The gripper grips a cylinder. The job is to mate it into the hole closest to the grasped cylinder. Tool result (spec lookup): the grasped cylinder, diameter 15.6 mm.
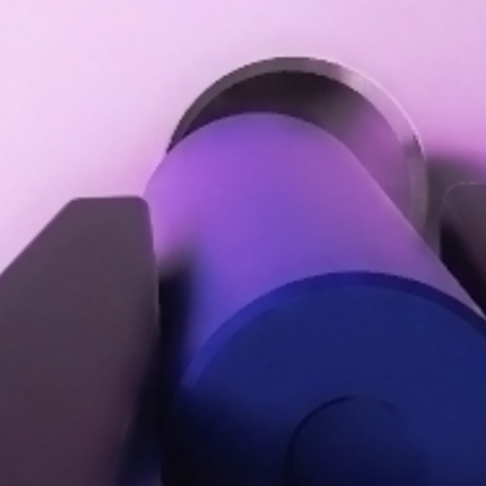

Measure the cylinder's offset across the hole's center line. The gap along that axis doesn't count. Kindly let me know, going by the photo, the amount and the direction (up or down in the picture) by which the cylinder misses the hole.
Down, 3 mm

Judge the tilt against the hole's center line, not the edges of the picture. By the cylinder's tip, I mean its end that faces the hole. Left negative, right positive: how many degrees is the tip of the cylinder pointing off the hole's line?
-4.1°

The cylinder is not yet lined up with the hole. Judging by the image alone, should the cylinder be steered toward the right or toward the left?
Toward the right

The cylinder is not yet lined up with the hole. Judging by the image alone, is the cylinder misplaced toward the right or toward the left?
Toward the left

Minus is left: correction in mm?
2 mm

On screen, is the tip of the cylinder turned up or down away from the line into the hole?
up

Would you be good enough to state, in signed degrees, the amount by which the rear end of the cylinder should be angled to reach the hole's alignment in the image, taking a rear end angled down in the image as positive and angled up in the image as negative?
-9.8°
